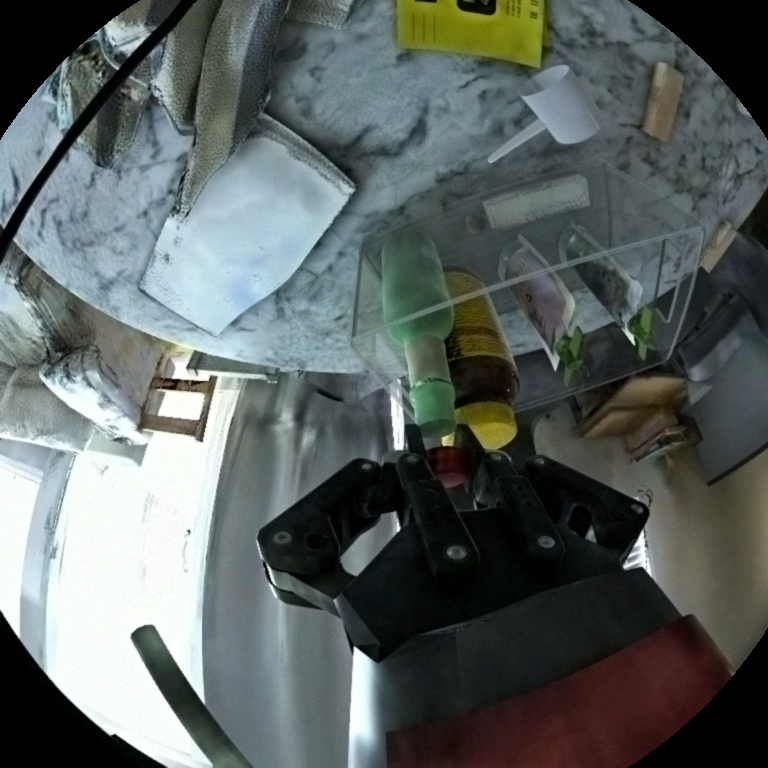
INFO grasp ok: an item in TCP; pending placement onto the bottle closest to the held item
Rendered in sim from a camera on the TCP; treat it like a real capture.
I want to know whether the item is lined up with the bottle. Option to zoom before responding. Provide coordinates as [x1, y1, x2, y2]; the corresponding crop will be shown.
[390, 380, 510, 500]
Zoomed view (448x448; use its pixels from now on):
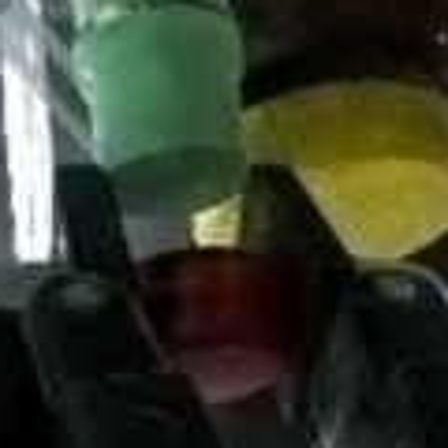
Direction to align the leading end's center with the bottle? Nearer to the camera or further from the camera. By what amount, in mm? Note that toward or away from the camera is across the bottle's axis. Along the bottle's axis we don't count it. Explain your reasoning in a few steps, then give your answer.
Leading end at (187, 286), bottle at (176, 185)
Gap along the axis ≈ 16.6 mm
Pushed straight on, it lands at (174, 178)
Its miss has a component of 6.9 px nearer to the camera
Scale that way ≈ 3.25 px/mm
Offset = 6.9 / 3.25 = 2.1 mm
Answer: 2.1 mm further
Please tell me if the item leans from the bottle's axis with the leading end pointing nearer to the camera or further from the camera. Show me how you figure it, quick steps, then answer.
Leading end at (187, 286)
10 mm back along its center line: (195, 355)
If it were straight, that would be at (196, 356)
The difference has a component of 1.2 px nearer to the camera
At about 2.45 px/mm, that's 1.2 / 2.45 = 0.5 mm
Its back end leans asin(0.5 / 10) = 3° that way, so its leading end points further from the camera
Answer: Further
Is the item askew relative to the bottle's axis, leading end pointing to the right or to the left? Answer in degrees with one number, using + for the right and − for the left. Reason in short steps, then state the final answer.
Leading end at (187, 286)
10 mm back along its center line: (195, 355)
If it were straight, that would be at (196, 356)
The difference has a component of 0.0 px to the right
At about 7.7 px/mm, that's 0.0 / 7.7 = 0.0 mm
Its back end leans asin(0.0 / 10) = 0° that way
Answer: 0
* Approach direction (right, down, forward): [-0.03, -0.80, 0.59]
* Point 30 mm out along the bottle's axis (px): (200, 386)
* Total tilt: 3 deg
